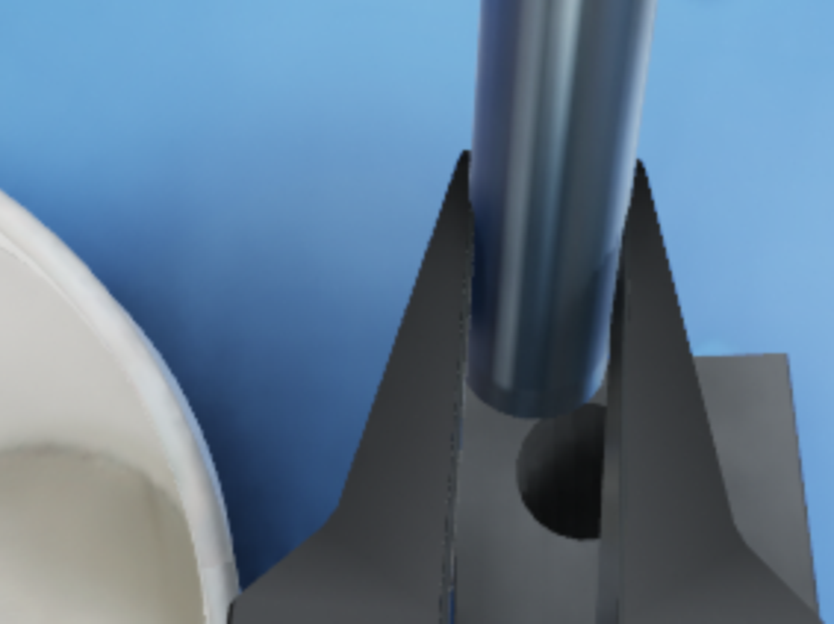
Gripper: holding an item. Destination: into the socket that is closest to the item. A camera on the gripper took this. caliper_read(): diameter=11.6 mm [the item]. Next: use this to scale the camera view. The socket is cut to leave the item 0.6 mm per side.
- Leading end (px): (533, 356)
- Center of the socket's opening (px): (585, 469)
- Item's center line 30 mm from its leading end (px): (560, 80)
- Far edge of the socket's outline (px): (583, 402)
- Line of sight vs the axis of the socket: 21.2 deg
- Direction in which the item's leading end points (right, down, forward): [-0.08, 0.78, 0.62]
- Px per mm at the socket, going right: 10.9
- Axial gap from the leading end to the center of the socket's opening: 27.7 mm
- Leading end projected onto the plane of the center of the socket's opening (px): (541, 487)

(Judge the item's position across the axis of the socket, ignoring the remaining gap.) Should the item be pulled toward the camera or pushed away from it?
pushed

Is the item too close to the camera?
Yes.

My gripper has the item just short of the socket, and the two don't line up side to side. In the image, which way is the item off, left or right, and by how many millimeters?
Left, 4.2 mm

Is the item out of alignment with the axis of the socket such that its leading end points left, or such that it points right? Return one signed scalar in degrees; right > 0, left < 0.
-5.2

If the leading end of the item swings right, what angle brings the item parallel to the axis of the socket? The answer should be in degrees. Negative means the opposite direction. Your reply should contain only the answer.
5.2

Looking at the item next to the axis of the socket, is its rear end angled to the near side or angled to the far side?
Far side

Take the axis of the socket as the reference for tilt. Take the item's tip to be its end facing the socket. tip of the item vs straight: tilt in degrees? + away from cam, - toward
-12.0°
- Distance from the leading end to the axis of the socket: 4.4 mm
